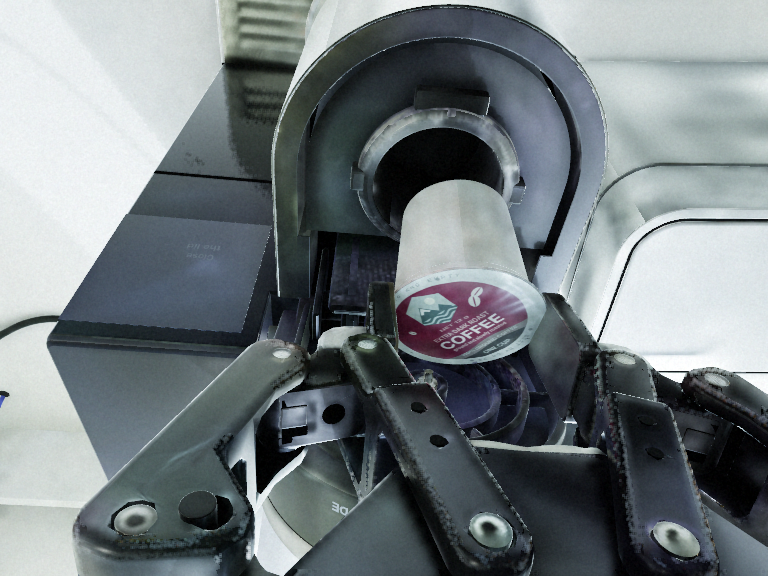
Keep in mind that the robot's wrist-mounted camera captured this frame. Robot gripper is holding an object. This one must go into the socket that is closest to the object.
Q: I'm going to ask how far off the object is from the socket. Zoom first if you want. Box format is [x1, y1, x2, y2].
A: [250, 70, 580, 400]
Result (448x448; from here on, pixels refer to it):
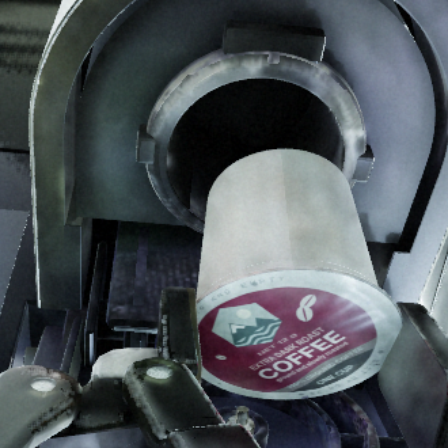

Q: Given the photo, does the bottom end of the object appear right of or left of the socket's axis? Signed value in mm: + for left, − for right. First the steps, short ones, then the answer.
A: Leading end at (278, 202), socket at (255, 162)
Gap along the axis ≈ 5.9 mm
Pushed straight in, it lands at (276, 190)
Its miss has a component of 17.5 px right
Scale that way ≈ 3.83 px/mm
Offset = 17.5 / 3.83 = 4.6 mm
Answer: -4.6

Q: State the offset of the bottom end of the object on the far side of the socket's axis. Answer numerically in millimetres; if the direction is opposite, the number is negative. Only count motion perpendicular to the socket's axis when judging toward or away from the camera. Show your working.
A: Leading end at (278, 202), socket at (255, 162)
Gap along the axis ≈ 5.9 mm
Pushed straight in, it lands at (276, 190)
Its miss has a component of 30.8 px away from the camera
Scale that way ≈ 3.22 px/mm
Offset = 30.8 / 3.22 = 9.6 mm
Answer: +9.6

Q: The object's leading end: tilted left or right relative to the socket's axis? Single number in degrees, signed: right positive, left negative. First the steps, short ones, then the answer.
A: Leading end at (278, 202)
30 mm back along its center line: (285, 291)
If it were straight, that would be at (289, 276)
The difference has a component of 5.5 px left
At about 4.32 px/mm, that's 5.5 / 4.32 = 1.3 mm
Its back end leans asin(1.3 / 30) = 2° that way, so its leading end points right
Answer: +2

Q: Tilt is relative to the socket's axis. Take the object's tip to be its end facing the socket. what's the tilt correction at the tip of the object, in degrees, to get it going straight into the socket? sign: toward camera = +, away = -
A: -9°

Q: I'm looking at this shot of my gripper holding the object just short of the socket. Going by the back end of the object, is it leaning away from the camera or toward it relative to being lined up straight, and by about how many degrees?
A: Away from the camera, 9°
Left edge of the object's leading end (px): (207, 210)
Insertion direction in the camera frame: [0.01, -0.66, 0.75]
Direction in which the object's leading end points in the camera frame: [0.03, -0.78, 0.63]
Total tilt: 10°
